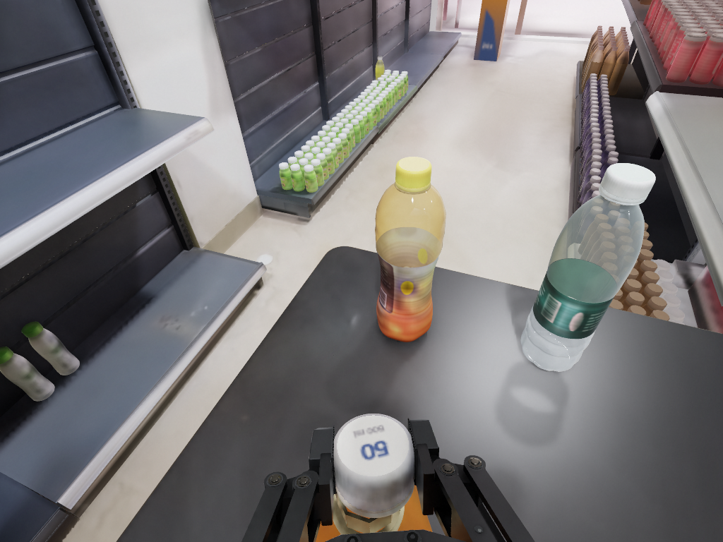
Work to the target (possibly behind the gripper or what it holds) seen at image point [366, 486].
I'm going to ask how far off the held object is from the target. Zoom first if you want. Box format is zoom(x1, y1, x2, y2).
zoom(300, 402, 440, 542)
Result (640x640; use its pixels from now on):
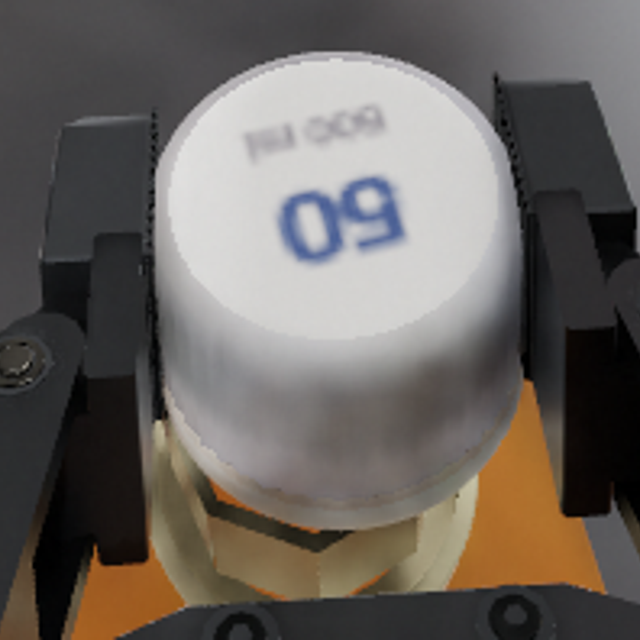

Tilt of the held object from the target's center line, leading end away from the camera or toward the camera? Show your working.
Leading end at (341, 348)
20 mm back along its center line: (333, 194)
If it were straight, that would be at (338, 254)
The difference has a component of 64.3 px away from the camera
At about 12.22 px/mm, that's 64.3 / 12.22 = 5.3 mm
Its rear end leans asin(5.3 / 20) = 15° that way, so its leading end points toward the camera
=> Toward

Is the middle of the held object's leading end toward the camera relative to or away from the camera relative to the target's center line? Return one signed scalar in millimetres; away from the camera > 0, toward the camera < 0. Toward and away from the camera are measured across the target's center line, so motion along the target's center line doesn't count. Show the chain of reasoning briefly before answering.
Leading end at (341, 348), target at (303, 387)
Gap along the axis ≈ 8.3 mm
Pushed straight on, it lands at (342, 383)
Its miss has a component of 2.7 px away from the camera
Scale that way ≈ 11.7 px/mm
Offset = 2.7 / 11.7 = 0.2 mm
=> 0.2

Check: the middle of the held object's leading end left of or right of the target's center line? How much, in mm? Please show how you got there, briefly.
Leading end at (341, 348), target at (303, 387)
Gap along the axis ≈ 8.3 mm
Pushed straight on, it lands at (342, 383)
Its miss has a component of 39.2 px right
Scale that way ≈ 10.86 px/mm
Offset = 39.2 / 10.86 = 3.6 mm
=> Right, 3.6 mm
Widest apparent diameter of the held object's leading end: 365 px
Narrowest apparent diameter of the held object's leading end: 336 px
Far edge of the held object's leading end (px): (332, 194)
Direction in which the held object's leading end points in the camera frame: [0.05, 0.89, 0.46]
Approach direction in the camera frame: [0.03, 0.74, 0.68]
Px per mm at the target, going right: 10.9
